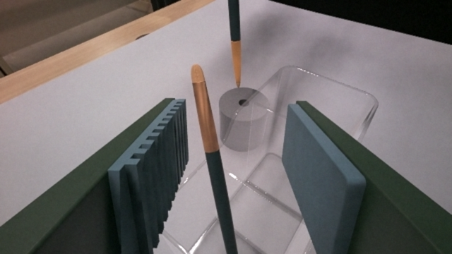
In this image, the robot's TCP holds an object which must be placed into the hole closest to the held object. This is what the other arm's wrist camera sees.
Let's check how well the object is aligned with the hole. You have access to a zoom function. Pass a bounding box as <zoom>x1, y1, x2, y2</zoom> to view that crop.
<zoom>190, 20, 290, 120</zoom>
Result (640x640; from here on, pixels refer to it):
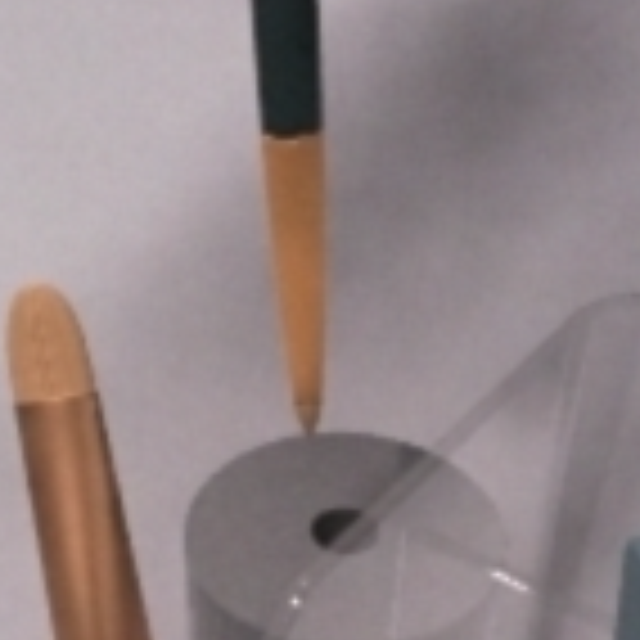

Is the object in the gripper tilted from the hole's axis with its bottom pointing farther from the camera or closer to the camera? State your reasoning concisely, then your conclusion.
If it were straight, the object would be seen about 52° from end-on
It's seen about 58° from end-on
Its upper end leans 58 - 52 = 6° farther from the camera, so its bottom points closer to the camera
Answer: closer

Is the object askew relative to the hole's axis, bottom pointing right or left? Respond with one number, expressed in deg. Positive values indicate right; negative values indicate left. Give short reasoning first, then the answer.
Bottom at (310, 438)
50 mm back along its center line: (287, 59)
If it were straight, that would be at (329, 78)
The difference has a component of 44.6 px left
At about 8.94 px/mm, that's 44.6 / 8.94 = 5.0 mm
Its upper end leans asin(5.0 / 50) = 6° that way, so its bottom points right
Answer: 6

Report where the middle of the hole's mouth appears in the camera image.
(345, 530)

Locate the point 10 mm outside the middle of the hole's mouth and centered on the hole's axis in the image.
(349, 477)

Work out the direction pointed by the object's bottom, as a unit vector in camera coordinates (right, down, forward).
[0.09, 0.75, 0.65]

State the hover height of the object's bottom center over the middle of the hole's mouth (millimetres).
17.6 mm

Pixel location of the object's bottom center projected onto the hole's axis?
(352, 433)

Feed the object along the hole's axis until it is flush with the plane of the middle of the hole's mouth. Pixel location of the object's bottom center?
(304, 536)

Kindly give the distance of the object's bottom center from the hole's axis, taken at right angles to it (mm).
6.0 mm
